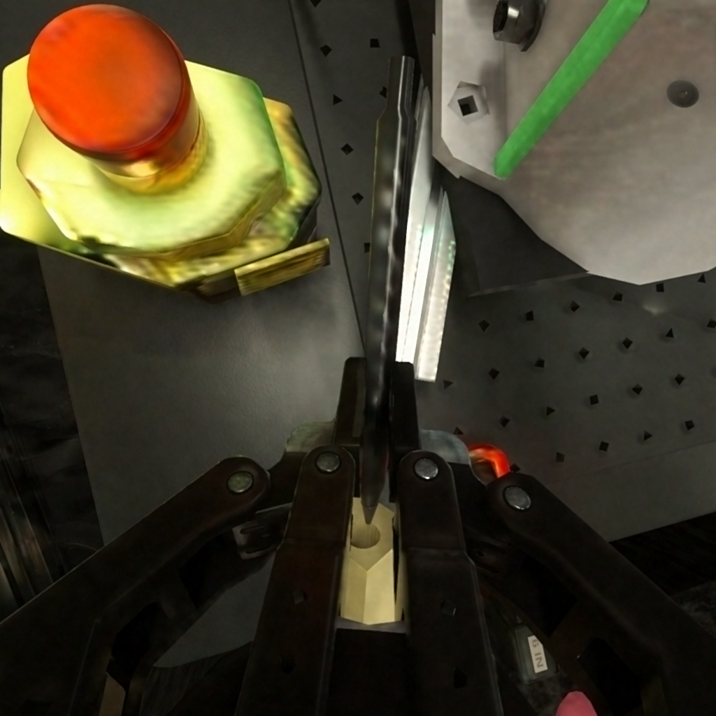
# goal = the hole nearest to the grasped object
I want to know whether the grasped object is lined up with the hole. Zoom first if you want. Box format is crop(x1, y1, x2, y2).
crop(260, 380, 460, 580)
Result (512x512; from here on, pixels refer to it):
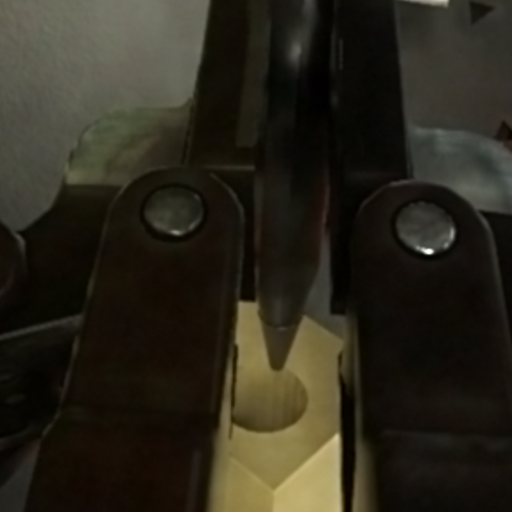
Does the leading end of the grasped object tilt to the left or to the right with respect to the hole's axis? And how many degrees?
0.2 degrees right
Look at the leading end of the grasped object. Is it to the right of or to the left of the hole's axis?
right
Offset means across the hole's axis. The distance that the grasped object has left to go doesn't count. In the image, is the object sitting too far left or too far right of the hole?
Right
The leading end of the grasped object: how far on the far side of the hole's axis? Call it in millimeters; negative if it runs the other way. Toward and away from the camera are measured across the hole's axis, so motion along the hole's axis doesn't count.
-3.1
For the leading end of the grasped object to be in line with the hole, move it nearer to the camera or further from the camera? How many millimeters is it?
3.1 mm further
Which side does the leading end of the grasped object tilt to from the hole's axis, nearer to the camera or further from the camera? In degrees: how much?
0.4 degrees further
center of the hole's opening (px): (262, 396)
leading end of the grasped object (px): (276, 365)
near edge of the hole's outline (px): (259, 432)
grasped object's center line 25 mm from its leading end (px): (287, 224)
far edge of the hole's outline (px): (264, 362)
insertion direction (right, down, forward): [-0.05, 0.92, 0.38]
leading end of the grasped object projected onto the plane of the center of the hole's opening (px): (273, 413)
